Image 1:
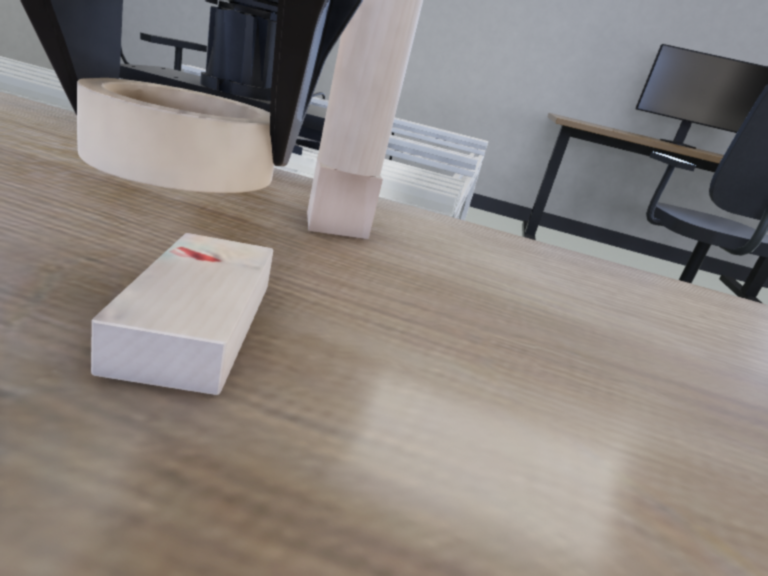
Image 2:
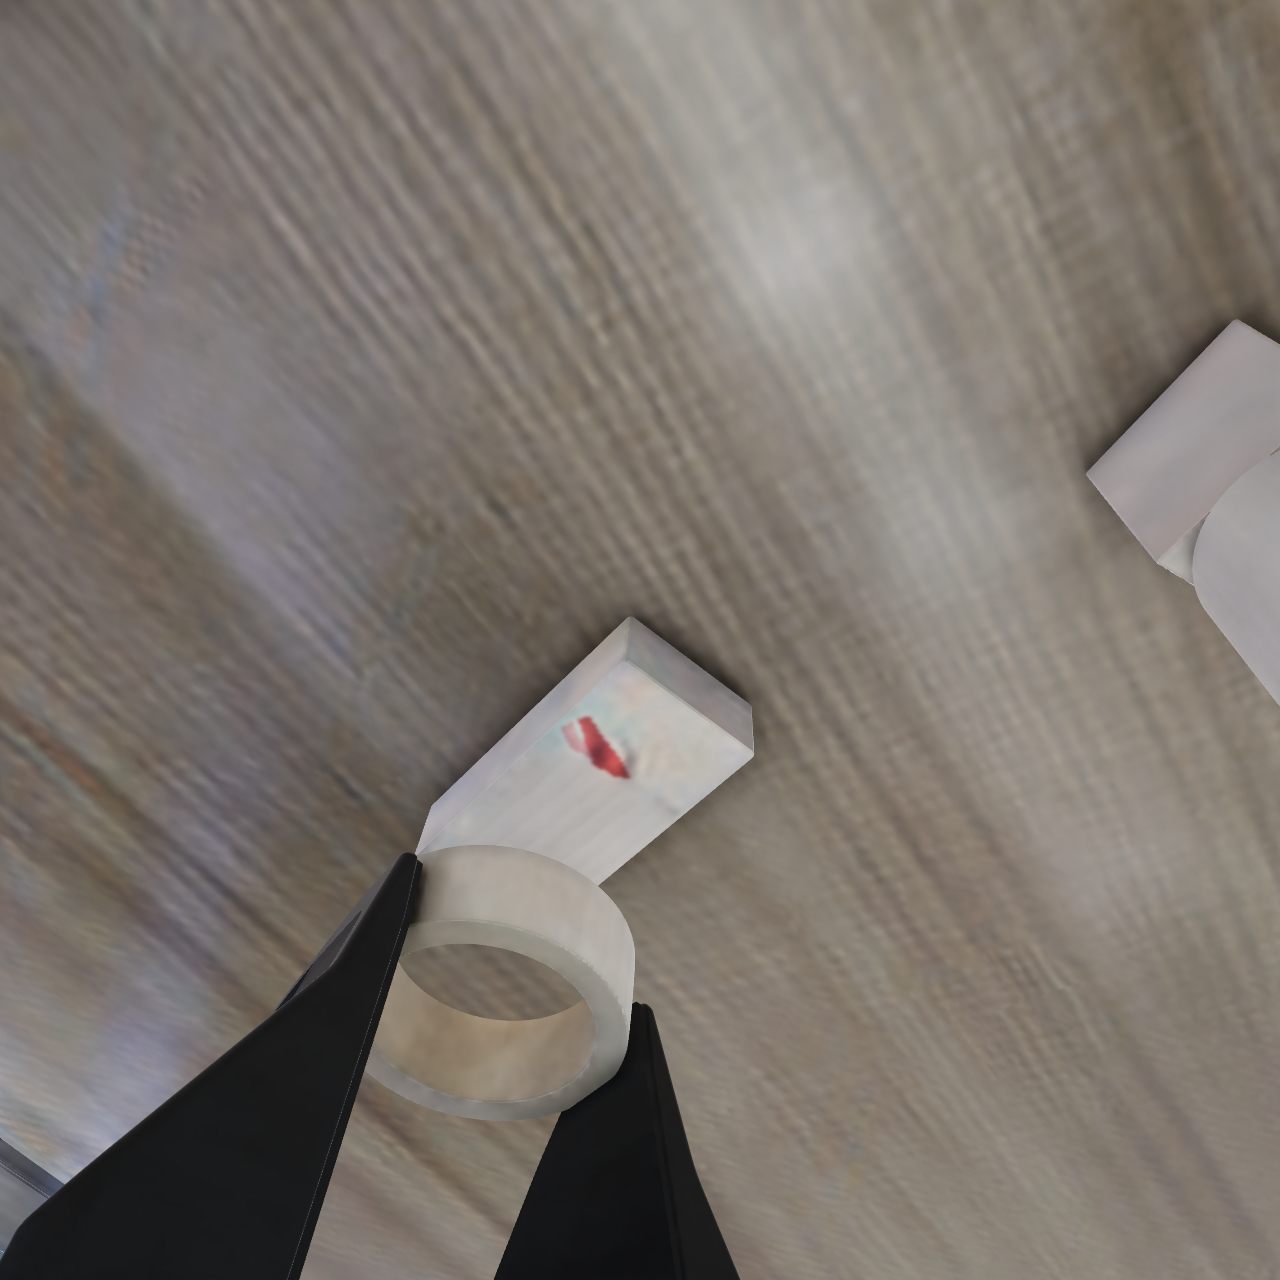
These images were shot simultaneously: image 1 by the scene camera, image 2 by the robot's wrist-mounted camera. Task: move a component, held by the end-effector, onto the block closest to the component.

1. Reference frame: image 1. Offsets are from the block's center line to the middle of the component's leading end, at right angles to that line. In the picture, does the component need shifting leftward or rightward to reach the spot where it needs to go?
It needs shifting rightward.
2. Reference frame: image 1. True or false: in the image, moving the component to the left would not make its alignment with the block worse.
False
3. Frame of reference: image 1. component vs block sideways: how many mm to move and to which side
6.4 mm, right
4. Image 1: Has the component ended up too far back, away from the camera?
No
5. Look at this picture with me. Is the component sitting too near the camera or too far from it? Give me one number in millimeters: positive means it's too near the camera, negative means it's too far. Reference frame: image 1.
+4.9 mm
